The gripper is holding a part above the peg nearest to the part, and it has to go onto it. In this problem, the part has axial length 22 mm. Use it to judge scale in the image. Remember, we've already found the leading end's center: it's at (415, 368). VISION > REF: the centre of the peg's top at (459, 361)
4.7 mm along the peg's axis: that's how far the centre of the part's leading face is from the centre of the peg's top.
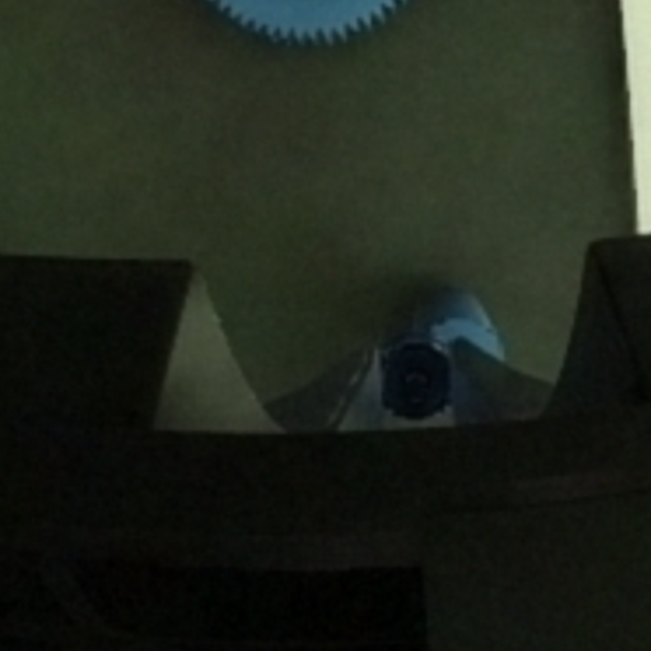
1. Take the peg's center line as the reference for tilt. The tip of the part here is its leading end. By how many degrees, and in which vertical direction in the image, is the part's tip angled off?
3° down

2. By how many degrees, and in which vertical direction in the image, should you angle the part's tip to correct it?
3° up

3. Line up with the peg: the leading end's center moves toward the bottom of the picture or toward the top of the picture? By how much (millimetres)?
0.5 mm up
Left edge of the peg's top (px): (413, 361)
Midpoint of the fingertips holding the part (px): (411, 360)
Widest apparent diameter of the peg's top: 91 px
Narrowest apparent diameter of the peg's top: 84 px
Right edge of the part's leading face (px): (457, 368)
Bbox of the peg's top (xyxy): [413, 318, 504, 402]
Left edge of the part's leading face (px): (373, 368)
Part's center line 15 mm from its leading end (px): (416, 382)
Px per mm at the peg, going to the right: 5.7
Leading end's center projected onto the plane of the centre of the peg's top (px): (415, 363)
